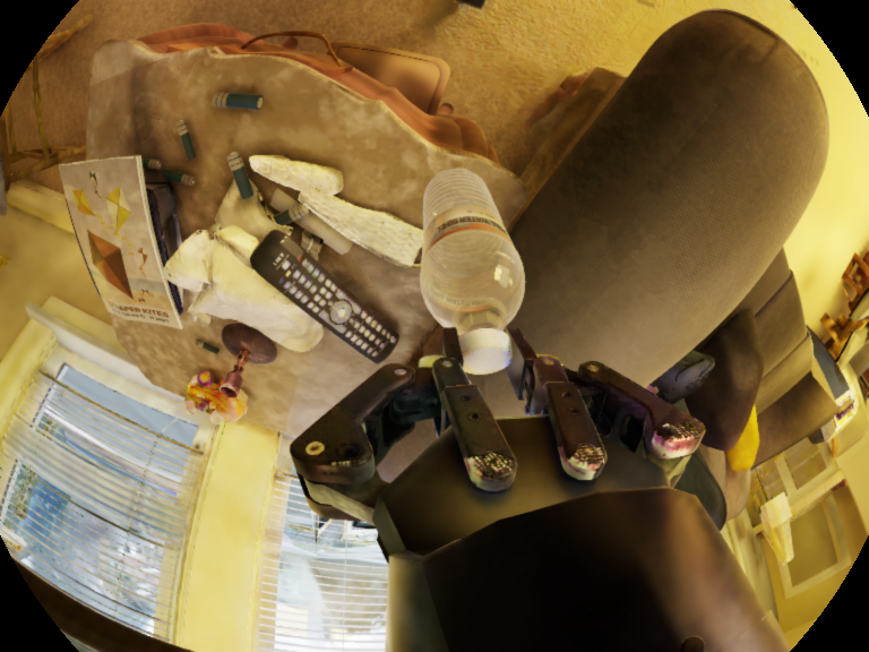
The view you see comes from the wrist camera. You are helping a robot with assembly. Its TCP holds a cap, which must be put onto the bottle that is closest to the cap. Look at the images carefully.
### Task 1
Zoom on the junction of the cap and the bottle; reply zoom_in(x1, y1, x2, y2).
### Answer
zoom_in(430, 290, 550, 410)
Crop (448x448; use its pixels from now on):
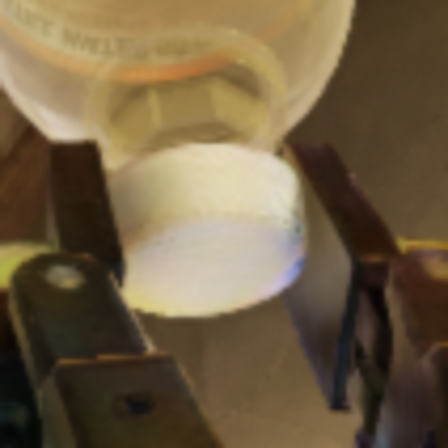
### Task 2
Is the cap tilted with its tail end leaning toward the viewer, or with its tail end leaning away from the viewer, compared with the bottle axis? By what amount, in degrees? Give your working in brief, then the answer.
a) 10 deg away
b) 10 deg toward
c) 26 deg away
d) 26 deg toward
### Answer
Leading end at [196, 202]
10 mm back along its center line: [203, 266]
If it were straight, that would be at [205, 258]
The difference has a component of 8.5 px away from the viewer
At about 4.74 px/mm, that's 8.5 / 4.74 = 1.8 mm
Its tail end leans asin(1.8 / 10) = 10° that way, so its leading end points toward the viewer
Answer: a
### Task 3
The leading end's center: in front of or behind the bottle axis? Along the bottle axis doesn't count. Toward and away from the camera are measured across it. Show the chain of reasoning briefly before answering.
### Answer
Leading end at [196, 202], bottle at [196, 174]
Gap along the axis ≈ 3.6 mm
Pushed straight on, it lands at [193, 183]
Its miss has a component of 7.8 px away from the viewer
Scale that way ≈ 4.9 px/mm
Offset = 7.8 / 4.9 = 1.6 mm
Answer: behind
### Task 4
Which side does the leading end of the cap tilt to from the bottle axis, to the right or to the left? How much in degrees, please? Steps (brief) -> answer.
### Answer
Leading end at [196, 202]
10 mm back along its center line: [203, 266]
If it were straight, that would be at [205, 258]
The difference has a component of 3.2 px to the left
At about 7.56 px/mm, that's 3.2 / 7.56 = 0.4 mm
Its tail end leans asin(0.4 / 10) = 2° that way, so its leading end points to the right
Answer: right, 2 deg
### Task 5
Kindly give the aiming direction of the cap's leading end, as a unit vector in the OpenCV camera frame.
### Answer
[-0.02, -0.82, 0.57]
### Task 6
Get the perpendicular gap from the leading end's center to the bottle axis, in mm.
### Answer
1.7 mm
